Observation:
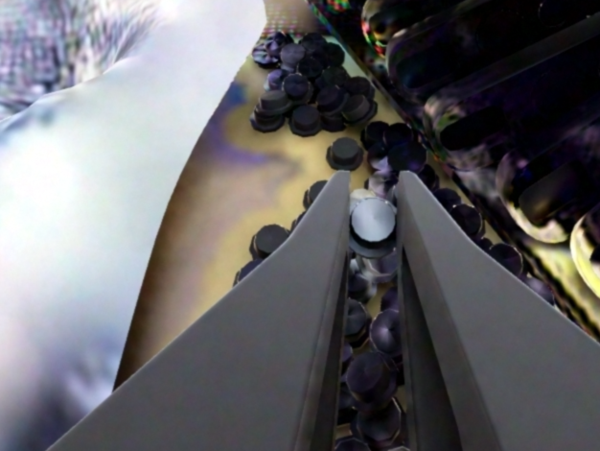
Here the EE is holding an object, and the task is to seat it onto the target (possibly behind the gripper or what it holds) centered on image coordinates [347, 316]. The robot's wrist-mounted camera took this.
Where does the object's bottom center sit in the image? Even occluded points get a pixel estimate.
(372,228)

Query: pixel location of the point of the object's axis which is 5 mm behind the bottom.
(373,219)

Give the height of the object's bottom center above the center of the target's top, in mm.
35

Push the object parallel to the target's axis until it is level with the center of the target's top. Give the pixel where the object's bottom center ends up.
(365,307)

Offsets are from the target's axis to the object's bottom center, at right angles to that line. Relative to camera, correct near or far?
Near

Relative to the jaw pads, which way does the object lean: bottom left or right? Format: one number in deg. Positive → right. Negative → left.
-1

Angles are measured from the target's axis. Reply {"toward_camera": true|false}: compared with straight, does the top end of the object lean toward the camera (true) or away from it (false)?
{"toward_camera": true}

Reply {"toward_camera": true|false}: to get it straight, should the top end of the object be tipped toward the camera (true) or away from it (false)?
{"toward_camera": false}
